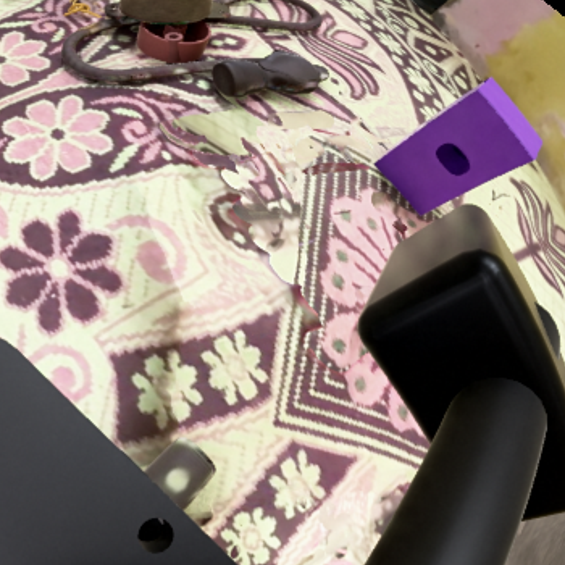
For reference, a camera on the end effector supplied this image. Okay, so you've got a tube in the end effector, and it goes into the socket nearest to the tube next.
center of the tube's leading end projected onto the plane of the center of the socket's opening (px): (434, 168)
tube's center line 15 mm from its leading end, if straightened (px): (172, 485)
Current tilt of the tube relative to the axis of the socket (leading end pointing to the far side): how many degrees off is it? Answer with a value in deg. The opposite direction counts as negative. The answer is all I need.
8
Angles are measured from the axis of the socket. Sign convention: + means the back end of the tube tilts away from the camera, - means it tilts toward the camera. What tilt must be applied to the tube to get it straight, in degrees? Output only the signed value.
+8
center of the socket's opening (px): (453, 159)
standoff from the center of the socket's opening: 0.2220 m
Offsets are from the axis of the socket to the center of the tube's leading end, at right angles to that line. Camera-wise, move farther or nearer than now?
Nearer
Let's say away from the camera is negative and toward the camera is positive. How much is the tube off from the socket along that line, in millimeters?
-14.0 mm
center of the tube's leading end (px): (198, 453)
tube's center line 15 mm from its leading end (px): (170, 483)
